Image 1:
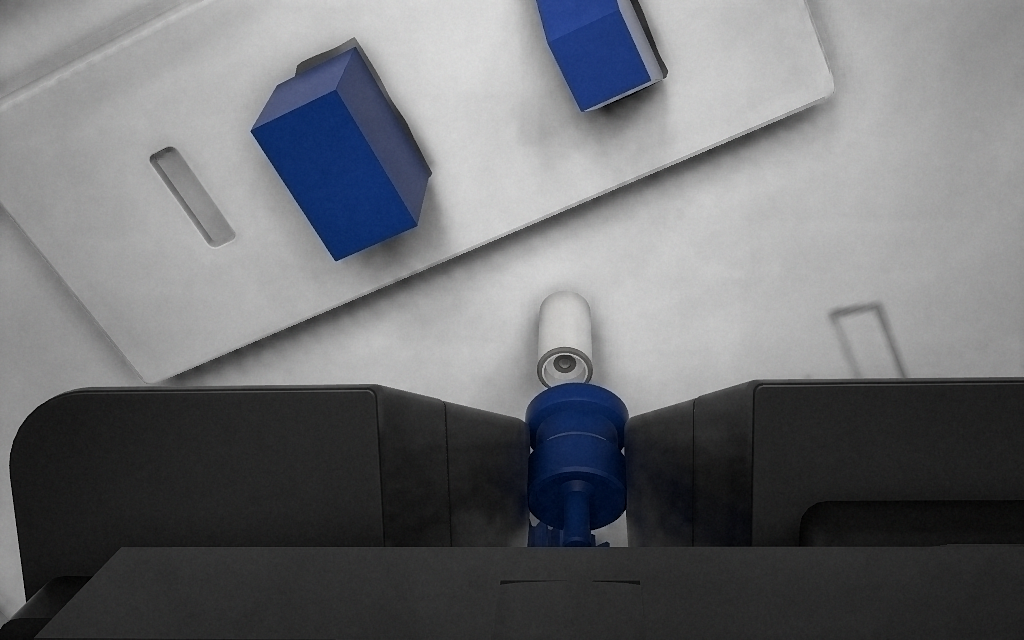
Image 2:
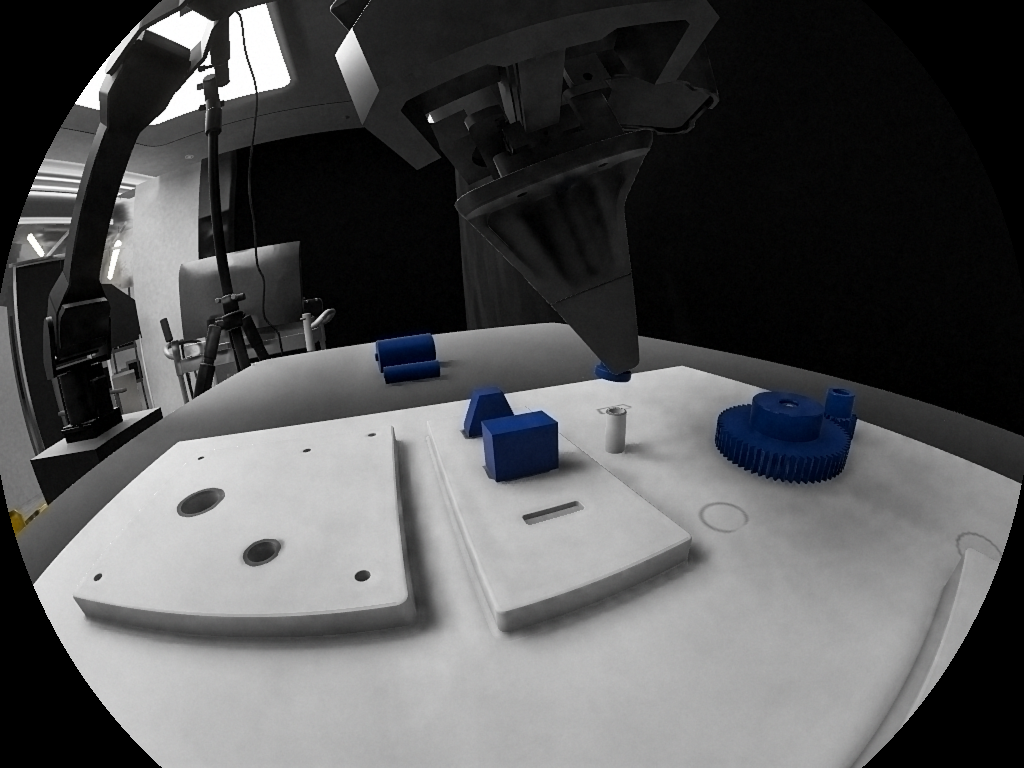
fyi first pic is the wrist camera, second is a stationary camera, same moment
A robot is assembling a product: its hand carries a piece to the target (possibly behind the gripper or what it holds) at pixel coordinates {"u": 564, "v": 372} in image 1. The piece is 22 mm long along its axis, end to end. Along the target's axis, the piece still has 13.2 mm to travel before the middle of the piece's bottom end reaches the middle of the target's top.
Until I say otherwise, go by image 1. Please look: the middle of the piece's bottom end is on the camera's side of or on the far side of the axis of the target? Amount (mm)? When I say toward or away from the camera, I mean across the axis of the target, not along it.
camera's side, 1.6 mm

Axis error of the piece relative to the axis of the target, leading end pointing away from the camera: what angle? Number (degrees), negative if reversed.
-10

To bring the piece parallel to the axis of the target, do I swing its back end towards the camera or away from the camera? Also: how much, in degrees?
towards, 10 degrees

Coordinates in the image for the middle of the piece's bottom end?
x=576, y=416

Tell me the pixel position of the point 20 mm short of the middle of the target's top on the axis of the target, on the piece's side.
x=564, y=456

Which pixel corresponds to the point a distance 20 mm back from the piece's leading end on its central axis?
x=576, y=532

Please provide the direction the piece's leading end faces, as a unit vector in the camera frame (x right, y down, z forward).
[0.04, -0.67, 0.74]

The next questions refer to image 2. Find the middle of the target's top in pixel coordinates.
x=616, y=410

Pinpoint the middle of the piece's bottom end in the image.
x=612, y=377

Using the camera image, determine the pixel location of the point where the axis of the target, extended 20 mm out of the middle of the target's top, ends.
x=617, y=360

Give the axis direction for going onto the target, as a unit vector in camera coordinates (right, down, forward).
[0.06, 0.96, 0.26]

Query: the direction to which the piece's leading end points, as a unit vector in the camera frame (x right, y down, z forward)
[-0.12, 0.95, 0.28]

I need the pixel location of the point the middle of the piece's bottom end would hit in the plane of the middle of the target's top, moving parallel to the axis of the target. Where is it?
x=611, y=409

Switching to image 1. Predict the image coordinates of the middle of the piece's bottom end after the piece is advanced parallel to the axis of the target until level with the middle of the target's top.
x=576, y=363
